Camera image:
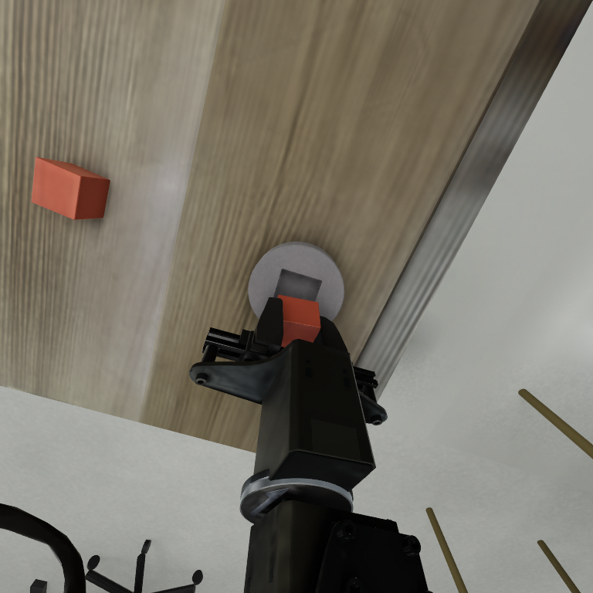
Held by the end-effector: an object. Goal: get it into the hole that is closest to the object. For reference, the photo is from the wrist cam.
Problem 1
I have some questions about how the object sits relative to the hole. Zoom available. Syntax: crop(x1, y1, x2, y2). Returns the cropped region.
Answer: crop(240, 250, 370, 380)
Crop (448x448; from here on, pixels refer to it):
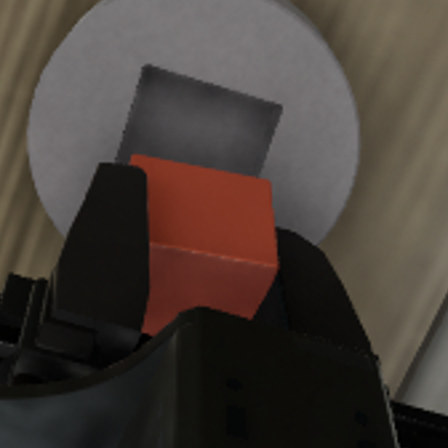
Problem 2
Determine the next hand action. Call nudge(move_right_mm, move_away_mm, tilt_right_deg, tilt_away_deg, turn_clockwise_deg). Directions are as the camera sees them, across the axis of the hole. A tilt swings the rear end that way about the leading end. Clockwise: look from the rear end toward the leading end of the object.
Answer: nudge(0.2, -12.4, -1, -15, 4)
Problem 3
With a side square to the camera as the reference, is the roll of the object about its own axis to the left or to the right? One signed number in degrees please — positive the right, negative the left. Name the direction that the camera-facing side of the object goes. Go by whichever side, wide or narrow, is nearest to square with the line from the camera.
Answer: +11
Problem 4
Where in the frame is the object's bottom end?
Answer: (187, 219)
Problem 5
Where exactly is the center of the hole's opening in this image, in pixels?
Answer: (193, 149)
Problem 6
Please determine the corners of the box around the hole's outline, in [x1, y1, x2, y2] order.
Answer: [105, 63, 284, 231]
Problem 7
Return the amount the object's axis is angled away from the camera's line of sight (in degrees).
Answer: 38°
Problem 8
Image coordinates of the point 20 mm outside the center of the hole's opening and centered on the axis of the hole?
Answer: (191, 181)
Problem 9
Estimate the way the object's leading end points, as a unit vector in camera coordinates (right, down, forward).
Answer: [0.02, -0.56, 0.83]
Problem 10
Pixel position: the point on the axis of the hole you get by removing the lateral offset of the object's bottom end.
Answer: (192, 164)
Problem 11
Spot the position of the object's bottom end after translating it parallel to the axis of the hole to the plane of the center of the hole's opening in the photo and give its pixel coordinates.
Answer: (188, 202)
